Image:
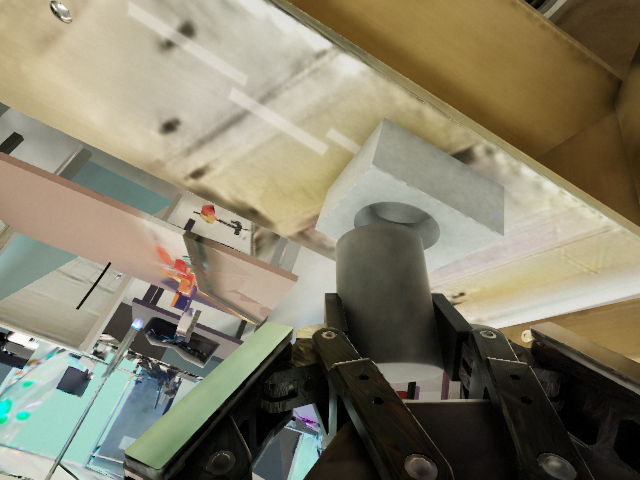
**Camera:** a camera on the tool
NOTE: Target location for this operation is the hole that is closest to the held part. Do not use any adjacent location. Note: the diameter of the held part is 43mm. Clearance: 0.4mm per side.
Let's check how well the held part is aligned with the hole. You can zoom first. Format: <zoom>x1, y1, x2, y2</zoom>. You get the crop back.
<zoom>250, 120, 550, 420</zoom>
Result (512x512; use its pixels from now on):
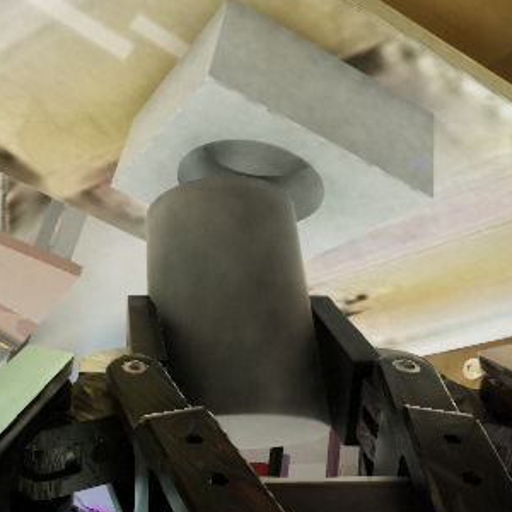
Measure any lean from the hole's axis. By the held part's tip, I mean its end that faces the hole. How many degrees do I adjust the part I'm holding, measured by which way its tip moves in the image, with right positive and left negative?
15.4°
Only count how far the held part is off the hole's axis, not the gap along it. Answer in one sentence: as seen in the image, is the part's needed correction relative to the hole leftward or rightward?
Its needed correction is rightward.
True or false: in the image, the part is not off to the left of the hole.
False
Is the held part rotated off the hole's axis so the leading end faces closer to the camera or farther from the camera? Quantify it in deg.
closer, 1.3°
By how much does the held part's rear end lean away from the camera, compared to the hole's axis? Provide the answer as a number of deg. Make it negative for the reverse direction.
1.3
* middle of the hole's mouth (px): (248, 186)
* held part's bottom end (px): (218, 215)
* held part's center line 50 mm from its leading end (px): (234, 386)
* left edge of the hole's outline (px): (177, 172)
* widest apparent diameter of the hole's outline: 149 px
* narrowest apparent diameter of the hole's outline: 85 px
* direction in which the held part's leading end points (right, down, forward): [0.01, -0.85, 0.52]
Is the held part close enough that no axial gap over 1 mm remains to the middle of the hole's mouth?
no
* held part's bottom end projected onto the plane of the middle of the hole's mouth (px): (225, 184)
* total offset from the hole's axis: 7 mm
